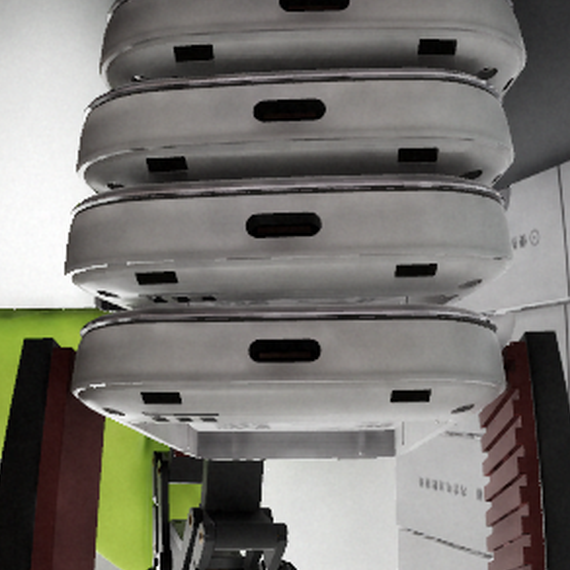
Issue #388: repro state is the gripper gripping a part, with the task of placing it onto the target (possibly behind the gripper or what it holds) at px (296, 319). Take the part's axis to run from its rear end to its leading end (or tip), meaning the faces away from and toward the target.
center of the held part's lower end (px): [292, 370]
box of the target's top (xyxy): [66, 279, 513, 338]
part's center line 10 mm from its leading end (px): [293, 420]
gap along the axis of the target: 10 mm
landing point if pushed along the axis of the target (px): [291, 322]
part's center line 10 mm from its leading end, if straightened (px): [293, 421]
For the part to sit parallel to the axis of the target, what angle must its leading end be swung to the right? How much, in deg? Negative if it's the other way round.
-1
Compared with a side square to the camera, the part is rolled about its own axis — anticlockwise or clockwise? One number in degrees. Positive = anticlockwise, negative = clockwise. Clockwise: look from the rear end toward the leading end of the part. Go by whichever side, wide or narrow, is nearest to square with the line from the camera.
1
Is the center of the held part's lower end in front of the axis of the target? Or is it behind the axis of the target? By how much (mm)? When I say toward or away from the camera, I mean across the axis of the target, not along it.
Hard to tell from this view: somewhere between 2 mm behind and 21 mm behind. I'd look again from closer, or from another side.
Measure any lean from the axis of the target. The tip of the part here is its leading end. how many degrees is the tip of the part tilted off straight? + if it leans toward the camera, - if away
-10°
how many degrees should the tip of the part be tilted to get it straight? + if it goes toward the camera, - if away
+10°
